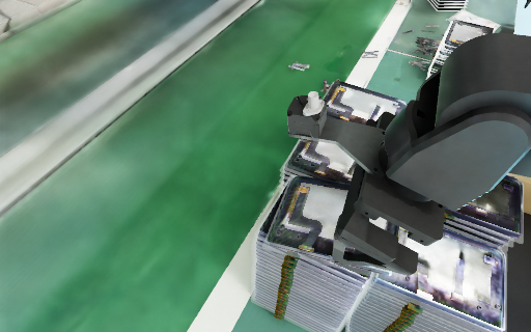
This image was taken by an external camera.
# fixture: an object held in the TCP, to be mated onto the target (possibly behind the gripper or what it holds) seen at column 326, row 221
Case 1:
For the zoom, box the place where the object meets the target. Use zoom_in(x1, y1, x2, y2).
zoom_in(220, 102, 450, 332)
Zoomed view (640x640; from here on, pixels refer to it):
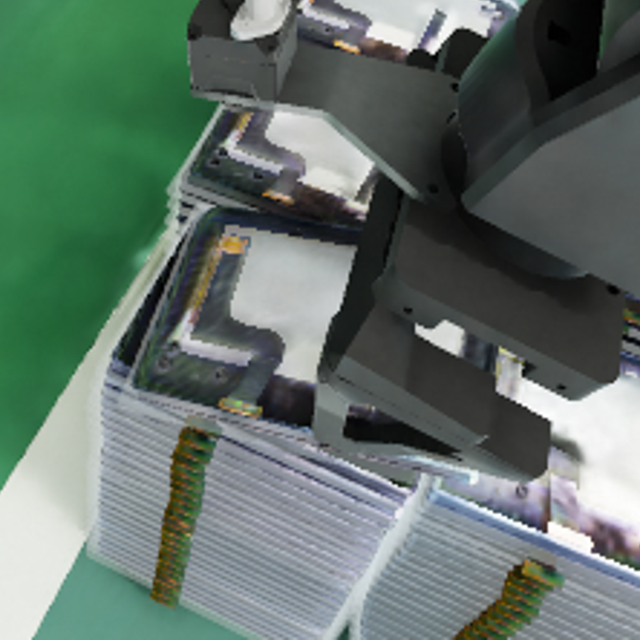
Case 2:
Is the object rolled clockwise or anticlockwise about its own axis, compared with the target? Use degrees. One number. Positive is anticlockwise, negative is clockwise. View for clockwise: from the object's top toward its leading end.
6
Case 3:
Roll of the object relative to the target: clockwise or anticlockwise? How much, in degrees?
anticlockwise, 6 degrees
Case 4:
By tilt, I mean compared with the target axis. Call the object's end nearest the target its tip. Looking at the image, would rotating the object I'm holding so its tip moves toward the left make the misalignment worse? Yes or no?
No
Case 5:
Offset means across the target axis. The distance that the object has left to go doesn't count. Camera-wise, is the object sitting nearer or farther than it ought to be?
nearer
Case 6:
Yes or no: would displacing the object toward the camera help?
No
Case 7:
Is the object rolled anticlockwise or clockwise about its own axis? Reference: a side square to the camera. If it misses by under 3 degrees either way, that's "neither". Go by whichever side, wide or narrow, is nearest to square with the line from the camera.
clockwise
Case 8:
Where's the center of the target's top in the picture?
(297, 331)
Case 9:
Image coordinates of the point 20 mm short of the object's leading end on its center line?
(323, 302)
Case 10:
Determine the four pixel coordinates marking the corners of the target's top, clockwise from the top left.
(204, 199), (479, 306), (415, 497), (107, 358)
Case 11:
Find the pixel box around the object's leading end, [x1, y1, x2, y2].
[115, 203, 526, 505]
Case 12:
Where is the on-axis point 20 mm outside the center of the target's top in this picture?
(305, 302)
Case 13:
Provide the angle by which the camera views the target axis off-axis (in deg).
35 degrees
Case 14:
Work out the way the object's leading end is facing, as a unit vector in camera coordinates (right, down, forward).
[0.16, 0.67, 0.72]
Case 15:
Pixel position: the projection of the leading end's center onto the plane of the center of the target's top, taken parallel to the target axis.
(317, 358)
